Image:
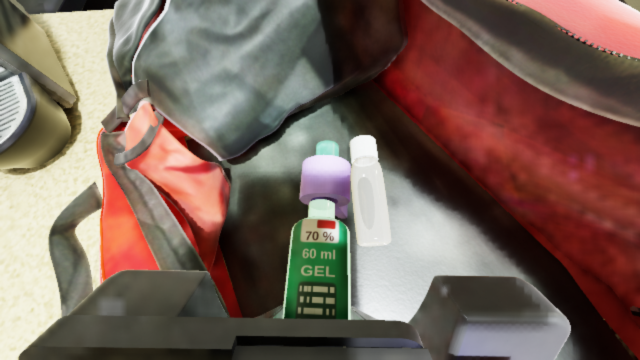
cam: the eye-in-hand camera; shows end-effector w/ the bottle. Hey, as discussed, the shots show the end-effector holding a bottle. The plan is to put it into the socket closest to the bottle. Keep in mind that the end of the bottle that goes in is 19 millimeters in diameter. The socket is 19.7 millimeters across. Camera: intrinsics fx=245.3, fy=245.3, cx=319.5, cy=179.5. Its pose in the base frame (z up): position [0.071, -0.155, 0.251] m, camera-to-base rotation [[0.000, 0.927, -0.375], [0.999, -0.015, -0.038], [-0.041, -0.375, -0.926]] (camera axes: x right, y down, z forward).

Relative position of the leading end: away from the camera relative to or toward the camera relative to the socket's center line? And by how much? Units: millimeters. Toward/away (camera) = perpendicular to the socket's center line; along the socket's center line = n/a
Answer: Hard to tell from this view: somewhere between 1 mm toward and 9 mm away. I'd look again from closer, or from another side.

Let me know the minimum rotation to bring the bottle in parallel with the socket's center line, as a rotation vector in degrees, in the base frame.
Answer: [1, 9, -1]

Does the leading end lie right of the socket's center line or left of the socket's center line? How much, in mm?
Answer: left, 2 mm

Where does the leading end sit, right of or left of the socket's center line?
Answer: left

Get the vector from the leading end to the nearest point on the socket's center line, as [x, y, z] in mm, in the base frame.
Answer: [0.1, 1.9, 3.8]

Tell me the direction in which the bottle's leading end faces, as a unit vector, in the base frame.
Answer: [-0.99, 0.04, -0.16]

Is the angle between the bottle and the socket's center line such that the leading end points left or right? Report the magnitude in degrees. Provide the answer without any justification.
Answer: 0 degrees

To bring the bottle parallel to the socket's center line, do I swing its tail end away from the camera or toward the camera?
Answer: away

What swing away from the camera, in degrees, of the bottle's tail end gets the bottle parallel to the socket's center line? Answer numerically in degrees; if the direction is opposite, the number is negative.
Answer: +9
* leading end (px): (321, 205)
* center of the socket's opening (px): (324, 201)
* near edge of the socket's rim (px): (324, 196)
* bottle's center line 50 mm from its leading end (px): (318, 277)
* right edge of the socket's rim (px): (338, 201)
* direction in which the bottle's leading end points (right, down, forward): [0.05, -0.86, 0.51]
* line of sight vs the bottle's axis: 65 degrees
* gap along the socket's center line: 2 mm
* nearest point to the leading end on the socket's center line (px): (324, 203)
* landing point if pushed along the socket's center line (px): (322, 202)
